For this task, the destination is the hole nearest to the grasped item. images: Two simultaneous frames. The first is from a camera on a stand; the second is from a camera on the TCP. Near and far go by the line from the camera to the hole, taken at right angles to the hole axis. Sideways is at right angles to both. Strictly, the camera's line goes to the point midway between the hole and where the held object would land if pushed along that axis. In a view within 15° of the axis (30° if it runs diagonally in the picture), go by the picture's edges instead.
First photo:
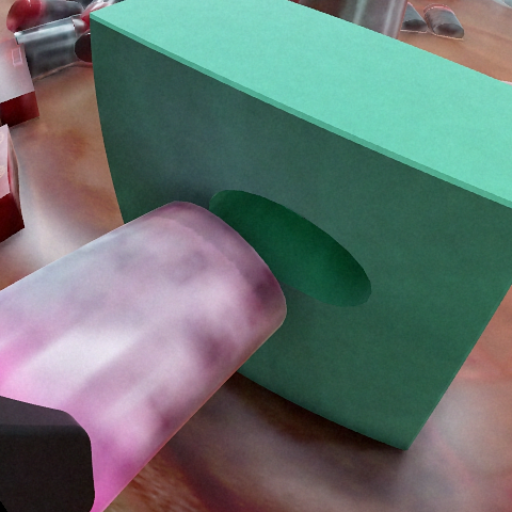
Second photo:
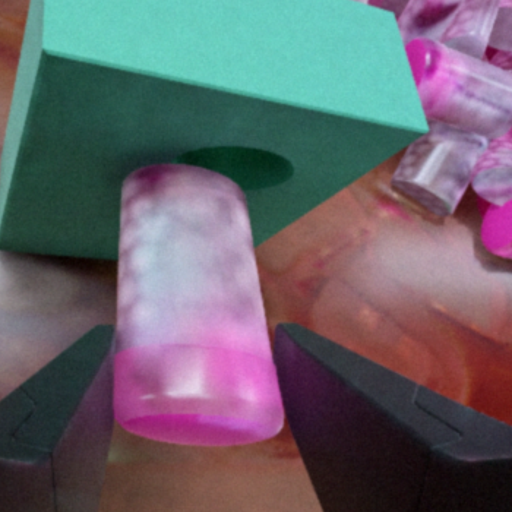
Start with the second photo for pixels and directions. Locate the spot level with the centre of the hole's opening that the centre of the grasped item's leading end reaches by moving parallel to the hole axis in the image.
(185, 173)
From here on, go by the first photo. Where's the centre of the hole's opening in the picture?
(282, 247)
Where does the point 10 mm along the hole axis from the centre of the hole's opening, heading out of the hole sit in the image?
(253, 285)
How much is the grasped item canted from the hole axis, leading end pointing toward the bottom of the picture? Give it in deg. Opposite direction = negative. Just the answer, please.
11
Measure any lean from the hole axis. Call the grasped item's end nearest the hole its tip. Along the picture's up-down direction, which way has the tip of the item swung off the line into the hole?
Downward
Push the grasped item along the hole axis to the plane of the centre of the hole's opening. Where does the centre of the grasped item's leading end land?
(234, 241)
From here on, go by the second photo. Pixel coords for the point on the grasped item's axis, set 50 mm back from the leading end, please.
(198, 365)
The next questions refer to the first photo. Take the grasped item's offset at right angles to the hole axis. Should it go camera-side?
Yes.
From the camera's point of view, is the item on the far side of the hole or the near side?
The far side
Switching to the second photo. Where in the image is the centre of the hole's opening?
(234, 168)
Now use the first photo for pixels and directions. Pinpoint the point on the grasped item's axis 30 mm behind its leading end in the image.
(100, 341)
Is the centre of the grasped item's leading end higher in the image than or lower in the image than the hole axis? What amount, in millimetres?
Higher, 7.7 mm
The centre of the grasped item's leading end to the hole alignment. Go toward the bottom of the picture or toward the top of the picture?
Down
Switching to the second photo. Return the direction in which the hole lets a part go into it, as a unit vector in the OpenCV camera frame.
[-0.04, -0.93, 0.37]
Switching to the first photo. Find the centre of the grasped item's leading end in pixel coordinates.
(219, 257)
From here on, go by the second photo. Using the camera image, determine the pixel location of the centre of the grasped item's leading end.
(186, 189)
